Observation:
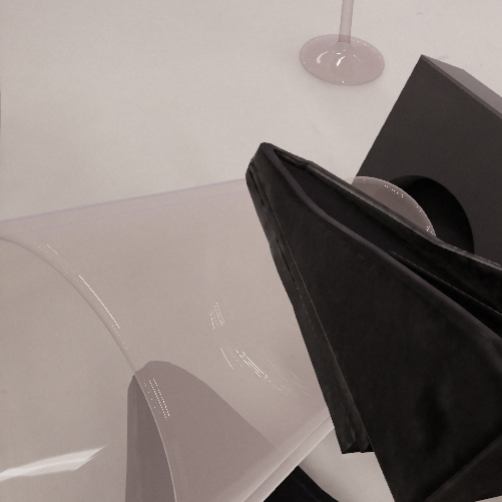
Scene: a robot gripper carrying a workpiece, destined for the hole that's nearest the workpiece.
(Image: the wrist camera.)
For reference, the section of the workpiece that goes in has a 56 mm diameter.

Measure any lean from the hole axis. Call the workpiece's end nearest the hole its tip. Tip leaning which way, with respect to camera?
Away from the camera.
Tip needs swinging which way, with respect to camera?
Toward the camera.
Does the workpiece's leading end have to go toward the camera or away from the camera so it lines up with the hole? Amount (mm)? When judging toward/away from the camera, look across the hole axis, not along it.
Away, 0.4 mm
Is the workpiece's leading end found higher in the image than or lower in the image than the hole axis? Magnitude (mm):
Higher, 0.1 mm
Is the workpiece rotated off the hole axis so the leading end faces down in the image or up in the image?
Up
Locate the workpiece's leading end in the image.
(369, 253)
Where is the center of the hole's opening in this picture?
(410, 247)
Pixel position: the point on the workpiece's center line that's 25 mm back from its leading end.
(331, 272)
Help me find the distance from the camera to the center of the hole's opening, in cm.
19.9 cm
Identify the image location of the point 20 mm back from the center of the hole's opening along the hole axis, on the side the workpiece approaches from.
(378, 251)
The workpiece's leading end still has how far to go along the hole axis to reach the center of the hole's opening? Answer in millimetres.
25.7 mm
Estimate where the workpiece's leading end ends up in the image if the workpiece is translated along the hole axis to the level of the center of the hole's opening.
(411, 246)
